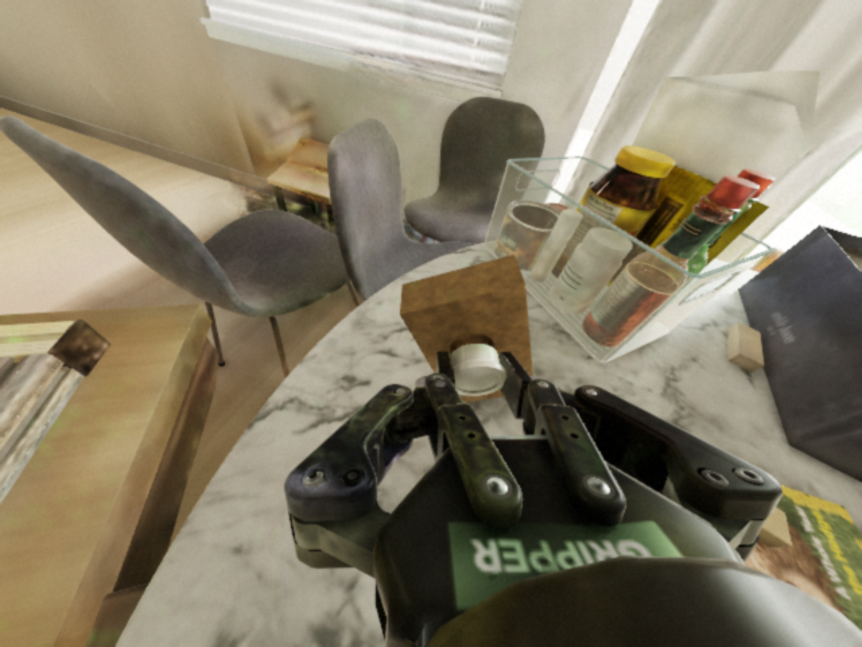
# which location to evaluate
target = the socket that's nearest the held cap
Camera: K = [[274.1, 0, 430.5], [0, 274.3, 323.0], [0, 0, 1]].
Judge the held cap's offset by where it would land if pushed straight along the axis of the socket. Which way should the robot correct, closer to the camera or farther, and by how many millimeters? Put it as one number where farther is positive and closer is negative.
+14.3 mm

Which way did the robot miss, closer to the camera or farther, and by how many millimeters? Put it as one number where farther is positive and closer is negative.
-14.3 mm
